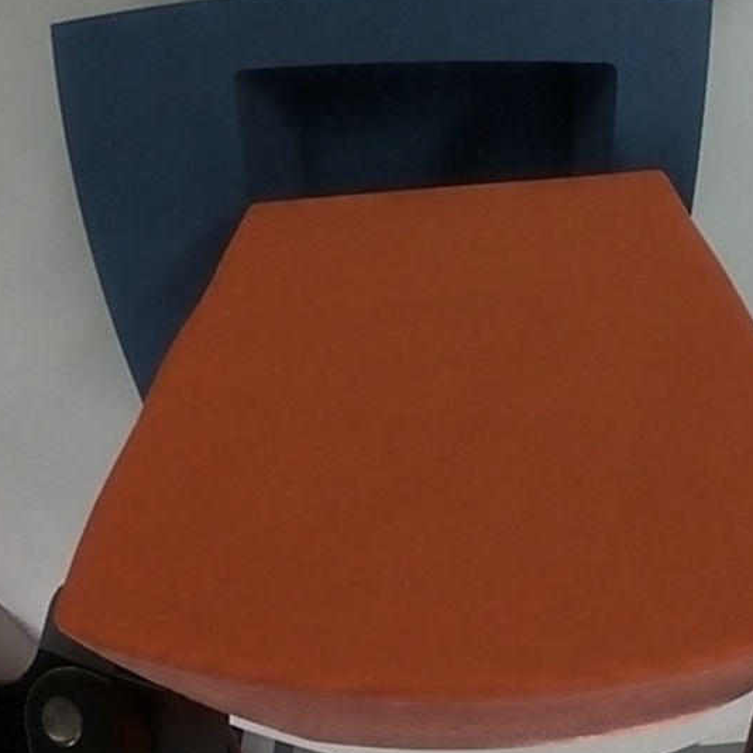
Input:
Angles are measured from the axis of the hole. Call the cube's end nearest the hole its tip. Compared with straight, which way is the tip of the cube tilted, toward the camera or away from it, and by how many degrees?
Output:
Toward the camera, 9.5°
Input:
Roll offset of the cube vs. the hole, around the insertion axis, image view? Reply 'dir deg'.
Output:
ccw 4.7
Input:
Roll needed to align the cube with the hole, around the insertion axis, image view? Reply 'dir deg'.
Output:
cw 4.7
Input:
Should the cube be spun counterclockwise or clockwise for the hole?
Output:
Clockwise
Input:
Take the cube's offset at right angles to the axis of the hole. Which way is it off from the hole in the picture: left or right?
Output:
Right
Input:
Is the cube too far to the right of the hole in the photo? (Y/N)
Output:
Y
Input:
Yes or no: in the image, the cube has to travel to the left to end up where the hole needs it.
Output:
Yes
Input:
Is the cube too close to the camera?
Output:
No.
